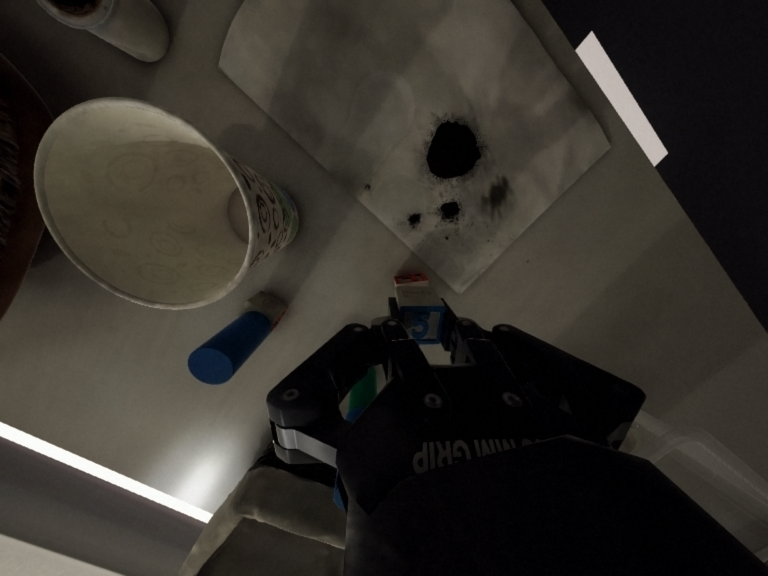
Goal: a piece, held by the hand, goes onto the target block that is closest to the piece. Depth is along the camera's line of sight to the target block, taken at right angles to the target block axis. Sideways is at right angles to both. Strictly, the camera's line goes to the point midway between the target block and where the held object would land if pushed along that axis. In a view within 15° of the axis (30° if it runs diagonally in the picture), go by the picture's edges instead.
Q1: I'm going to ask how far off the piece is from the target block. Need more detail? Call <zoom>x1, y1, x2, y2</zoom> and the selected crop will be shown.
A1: <zoom>330, 240, 440, 350</zoom>
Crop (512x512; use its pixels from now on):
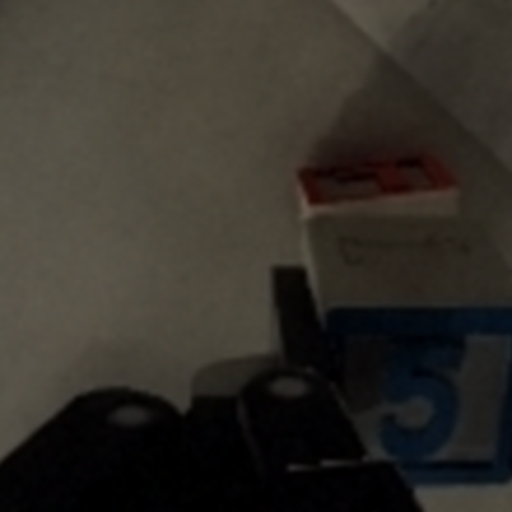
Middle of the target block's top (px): (391, 270)
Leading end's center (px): (387, 298)
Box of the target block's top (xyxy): [307, 186, 471, 351]
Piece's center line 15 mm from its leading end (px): (403, 344)
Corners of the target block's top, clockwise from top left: (307, 205), (461, 186), (471, 333), (323, 351)
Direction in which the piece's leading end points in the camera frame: [-0.05, -0.41, 0.91]
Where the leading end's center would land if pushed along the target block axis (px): (362, 241)
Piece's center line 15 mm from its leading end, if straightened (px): (403, 334)
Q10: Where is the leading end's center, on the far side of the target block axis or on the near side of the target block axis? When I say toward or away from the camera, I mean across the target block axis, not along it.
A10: Near side
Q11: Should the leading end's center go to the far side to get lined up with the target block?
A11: Yes
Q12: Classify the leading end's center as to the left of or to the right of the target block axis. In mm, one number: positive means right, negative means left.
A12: -2.6
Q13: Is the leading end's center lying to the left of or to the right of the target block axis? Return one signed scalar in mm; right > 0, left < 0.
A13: -2.6
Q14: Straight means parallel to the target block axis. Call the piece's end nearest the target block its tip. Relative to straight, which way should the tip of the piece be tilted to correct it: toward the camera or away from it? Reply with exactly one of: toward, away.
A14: away
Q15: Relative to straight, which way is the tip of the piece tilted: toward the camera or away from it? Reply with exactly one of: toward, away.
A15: toward
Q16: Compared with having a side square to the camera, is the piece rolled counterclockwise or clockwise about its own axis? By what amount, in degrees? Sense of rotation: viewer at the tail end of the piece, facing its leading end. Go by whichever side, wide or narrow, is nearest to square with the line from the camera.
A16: 21° clockwise
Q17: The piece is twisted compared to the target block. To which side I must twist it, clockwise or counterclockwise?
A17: Counterclockwise
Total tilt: 7°
